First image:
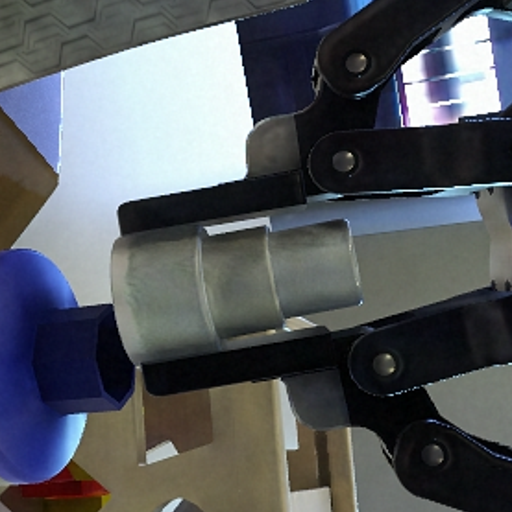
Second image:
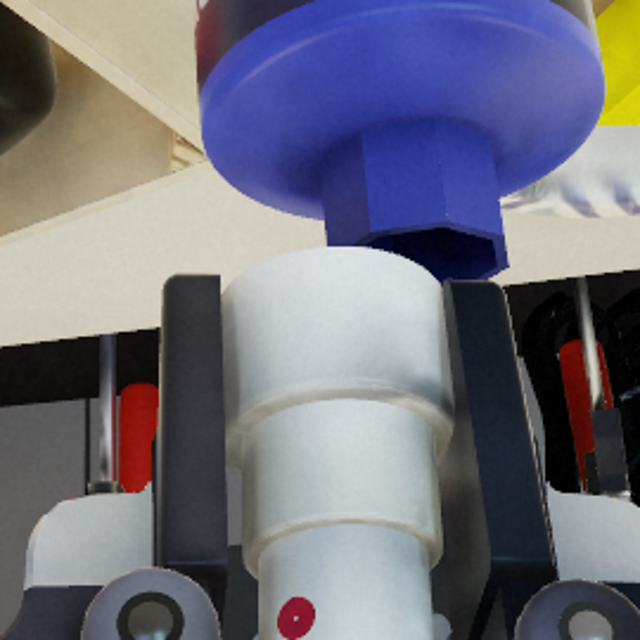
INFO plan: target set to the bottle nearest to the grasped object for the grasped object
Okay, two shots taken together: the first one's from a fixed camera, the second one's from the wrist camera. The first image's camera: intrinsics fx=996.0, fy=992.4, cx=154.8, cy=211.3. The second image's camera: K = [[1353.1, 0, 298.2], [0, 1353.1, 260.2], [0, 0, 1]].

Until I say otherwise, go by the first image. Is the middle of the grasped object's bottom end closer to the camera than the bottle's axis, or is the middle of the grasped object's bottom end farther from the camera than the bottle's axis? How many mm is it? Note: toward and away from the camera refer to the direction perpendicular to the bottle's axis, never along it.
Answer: closer, 2.3 mm
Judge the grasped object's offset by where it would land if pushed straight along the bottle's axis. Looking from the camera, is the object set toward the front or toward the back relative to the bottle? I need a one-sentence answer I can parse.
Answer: It is set toward the front.
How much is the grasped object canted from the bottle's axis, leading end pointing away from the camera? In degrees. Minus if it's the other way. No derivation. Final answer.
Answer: -9
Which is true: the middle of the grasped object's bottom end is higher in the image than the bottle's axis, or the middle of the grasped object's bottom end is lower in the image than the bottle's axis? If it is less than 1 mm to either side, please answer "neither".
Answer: higher
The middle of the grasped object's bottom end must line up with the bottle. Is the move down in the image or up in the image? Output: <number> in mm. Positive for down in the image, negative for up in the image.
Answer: 10.9
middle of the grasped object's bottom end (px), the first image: (129, 302)
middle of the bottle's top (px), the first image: (116, 356)
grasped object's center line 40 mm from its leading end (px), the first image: (321, 269)
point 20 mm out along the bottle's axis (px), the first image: (206, 347)
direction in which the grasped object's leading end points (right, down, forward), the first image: [-0.96, 0.18, 0.20]
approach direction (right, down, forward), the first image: [-0.93, 0.14, 0.35]
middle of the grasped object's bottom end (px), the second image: (330, 312)
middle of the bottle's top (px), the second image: (420, 265)
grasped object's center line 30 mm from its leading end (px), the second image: (345, 552)
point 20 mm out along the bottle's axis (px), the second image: (439, 424)
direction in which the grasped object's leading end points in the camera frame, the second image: [-0.04, -0.81, 0.58]
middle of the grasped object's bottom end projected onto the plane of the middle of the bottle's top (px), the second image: (327, 273)
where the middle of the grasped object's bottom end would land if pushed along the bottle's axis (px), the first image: (106, 305)
